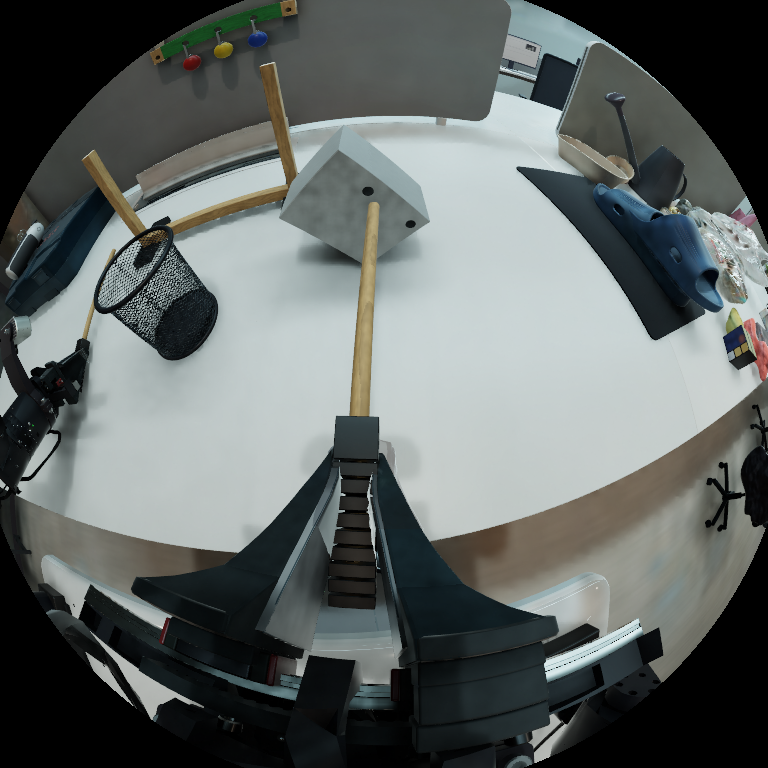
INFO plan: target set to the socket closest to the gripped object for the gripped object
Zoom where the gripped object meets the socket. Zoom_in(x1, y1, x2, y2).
zoom_in(330, 150, 430, 250)
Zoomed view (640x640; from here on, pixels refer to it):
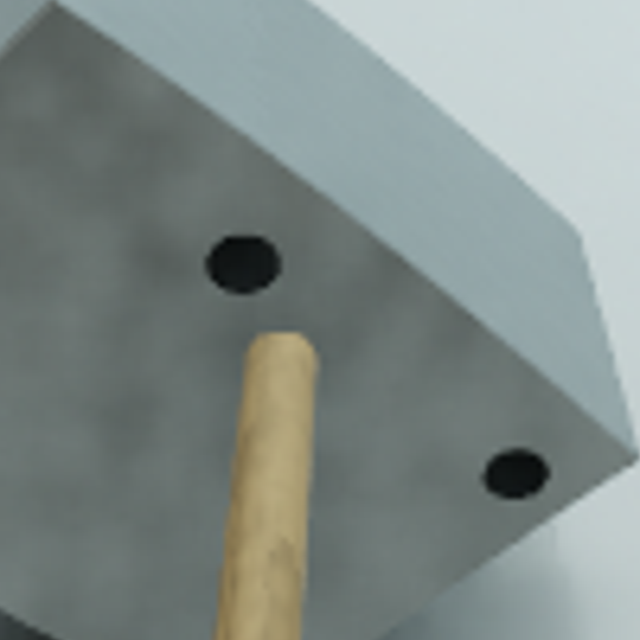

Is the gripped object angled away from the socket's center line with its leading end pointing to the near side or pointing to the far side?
Far side

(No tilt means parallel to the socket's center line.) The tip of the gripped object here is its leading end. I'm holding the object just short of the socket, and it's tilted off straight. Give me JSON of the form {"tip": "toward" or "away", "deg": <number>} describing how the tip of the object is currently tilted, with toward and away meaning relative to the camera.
{"tip": "away", "deg": 5}

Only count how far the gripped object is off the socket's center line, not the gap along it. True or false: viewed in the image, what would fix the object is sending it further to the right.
False

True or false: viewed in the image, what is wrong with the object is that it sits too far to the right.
True

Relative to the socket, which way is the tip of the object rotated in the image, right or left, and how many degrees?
Right, 4 degrees

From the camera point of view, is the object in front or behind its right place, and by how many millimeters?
Behind, 3 mm

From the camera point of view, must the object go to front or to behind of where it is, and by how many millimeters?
To front, 3 mm
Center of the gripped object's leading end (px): (281,356)
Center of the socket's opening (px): (243,264)
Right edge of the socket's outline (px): (281,263)
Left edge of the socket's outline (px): (205,266)
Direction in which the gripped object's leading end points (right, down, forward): [0.02, -0.91, 0.41]
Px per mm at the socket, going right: 8.6
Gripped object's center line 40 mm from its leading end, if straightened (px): (291,577)
